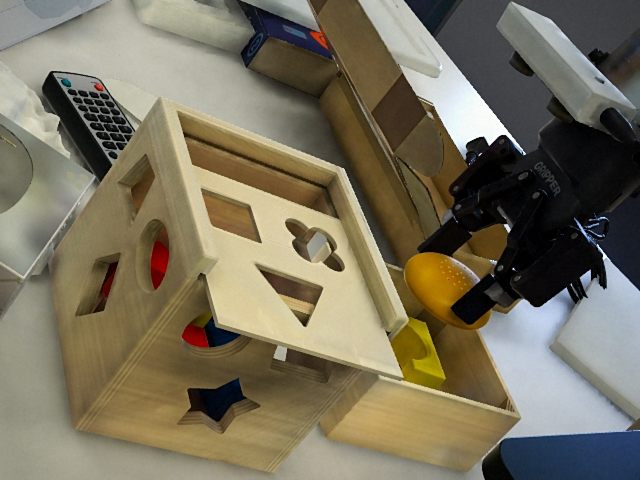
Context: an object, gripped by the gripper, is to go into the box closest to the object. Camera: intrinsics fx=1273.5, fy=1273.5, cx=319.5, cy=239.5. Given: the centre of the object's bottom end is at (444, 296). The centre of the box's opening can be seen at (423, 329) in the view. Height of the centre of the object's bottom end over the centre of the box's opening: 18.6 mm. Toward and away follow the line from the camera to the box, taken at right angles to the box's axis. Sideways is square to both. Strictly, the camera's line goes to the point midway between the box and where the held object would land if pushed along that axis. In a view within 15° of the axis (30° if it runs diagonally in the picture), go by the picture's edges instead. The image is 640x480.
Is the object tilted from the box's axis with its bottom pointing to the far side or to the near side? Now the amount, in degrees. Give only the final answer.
Far side, 2°
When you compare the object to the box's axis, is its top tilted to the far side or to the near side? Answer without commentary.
Near side
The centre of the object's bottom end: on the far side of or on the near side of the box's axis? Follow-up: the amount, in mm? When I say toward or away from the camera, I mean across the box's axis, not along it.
Far side, 24.4 mm
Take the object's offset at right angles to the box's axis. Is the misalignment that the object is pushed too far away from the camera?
Yes
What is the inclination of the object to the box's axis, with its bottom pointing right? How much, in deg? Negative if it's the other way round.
3
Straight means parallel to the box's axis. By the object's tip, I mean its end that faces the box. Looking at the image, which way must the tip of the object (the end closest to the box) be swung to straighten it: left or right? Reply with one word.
left
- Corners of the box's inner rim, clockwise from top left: (331, 247), (457, 290), (516, 412), (382, 375)
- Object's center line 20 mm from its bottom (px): (459, 276)
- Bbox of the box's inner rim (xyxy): [331, 247, 516, 412]
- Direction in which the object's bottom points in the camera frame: [-0.50, 0.72, 0.48]
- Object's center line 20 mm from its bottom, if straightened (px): (461, 277)
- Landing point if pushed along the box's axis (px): (428, 313)
